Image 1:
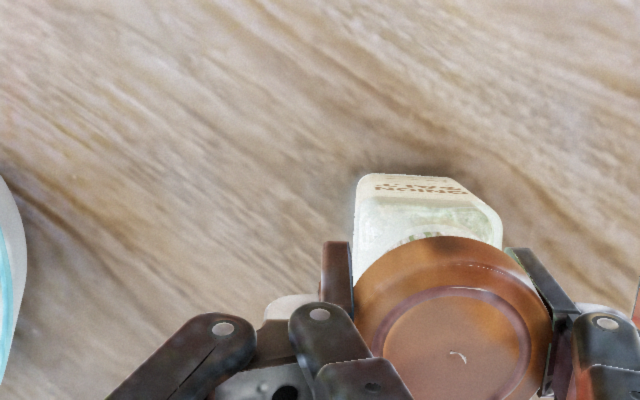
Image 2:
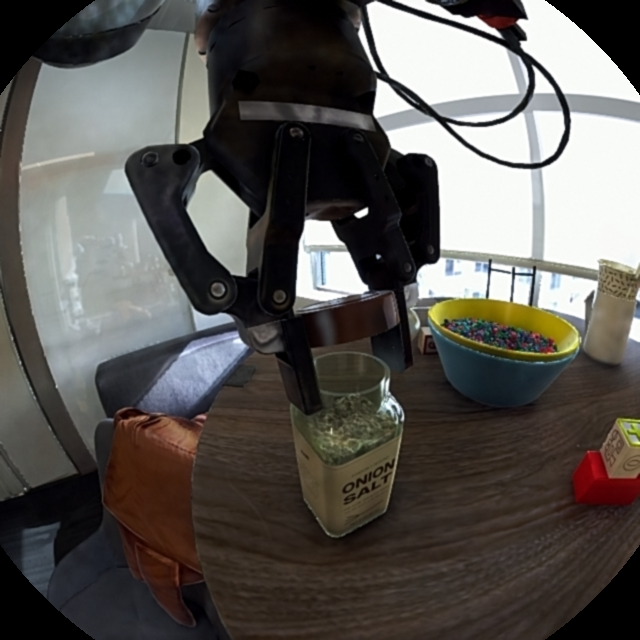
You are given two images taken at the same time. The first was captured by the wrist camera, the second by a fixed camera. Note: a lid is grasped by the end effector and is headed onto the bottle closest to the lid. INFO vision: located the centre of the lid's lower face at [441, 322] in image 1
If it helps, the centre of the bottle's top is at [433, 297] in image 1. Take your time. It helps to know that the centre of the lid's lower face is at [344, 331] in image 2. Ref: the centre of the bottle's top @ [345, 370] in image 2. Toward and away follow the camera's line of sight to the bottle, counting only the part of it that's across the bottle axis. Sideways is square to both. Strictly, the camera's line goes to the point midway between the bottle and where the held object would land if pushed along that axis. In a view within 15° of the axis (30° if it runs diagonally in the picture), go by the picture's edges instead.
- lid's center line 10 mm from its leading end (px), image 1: [448, 348]
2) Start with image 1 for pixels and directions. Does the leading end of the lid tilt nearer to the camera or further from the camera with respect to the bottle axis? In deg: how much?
nearer, 15°
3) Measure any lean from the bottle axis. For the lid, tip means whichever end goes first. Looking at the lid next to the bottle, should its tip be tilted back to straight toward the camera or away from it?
Its tip should be tilted back away from the camera.
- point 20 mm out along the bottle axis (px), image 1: [443, 322]
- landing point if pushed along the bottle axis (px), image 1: [432, 299]
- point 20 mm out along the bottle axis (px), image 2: [344, 326]
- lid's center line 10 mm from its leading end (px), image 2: [338, 306]
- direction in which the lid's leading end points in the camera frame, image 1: [0.01, -0.39, 0.92]
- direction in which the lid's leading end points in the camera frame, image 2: [0.22, 0.97, 0.12]
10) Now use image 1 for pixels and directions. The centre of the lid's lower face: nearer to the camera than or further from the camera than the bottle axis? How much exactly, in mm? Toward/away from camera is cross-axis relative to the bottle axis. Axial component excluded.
further, 0.6 mm
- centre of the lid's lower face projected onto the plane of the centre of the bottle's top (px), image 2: [344, 369]
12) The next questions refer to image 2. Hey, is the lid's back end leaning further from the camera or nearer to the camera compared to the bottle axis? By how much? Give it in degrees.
further, 10°
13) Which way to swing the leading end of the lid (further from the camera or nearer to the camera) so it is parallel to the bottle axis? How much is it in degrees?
further, 10°
